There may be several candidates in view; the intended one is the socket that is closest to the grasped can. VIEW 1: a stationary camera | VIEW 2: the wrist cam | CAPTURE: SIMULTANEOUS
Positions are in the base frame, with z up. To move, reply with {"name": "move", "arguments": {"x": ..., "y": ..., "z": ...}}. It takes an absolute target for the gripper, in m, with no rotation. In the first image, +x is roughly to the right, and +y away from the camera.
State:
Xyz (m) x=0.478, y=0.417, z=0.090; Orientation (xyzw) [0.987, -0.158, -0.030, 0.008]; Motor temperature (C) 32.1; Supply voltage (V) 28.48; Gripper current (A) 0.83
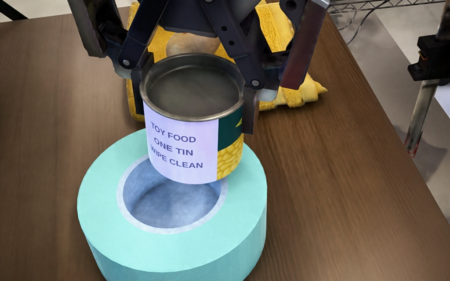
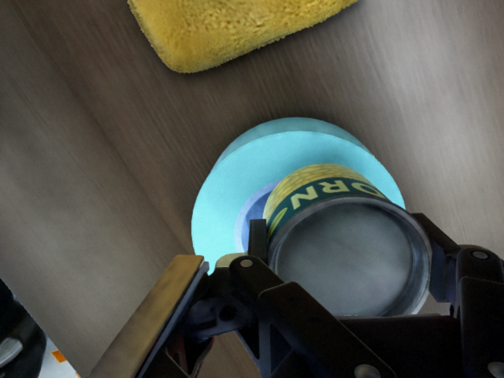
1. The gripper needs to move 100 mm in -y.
{"name": "move", "arguments": {"x": 0.478, "y": 0.317, "z": 0.090}}
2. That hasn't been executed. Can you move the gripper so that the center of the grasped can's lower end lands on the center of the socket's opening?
{"name": "move", "arguments": {"x": 0.460, "y": 0.402, "z": 0.070}}
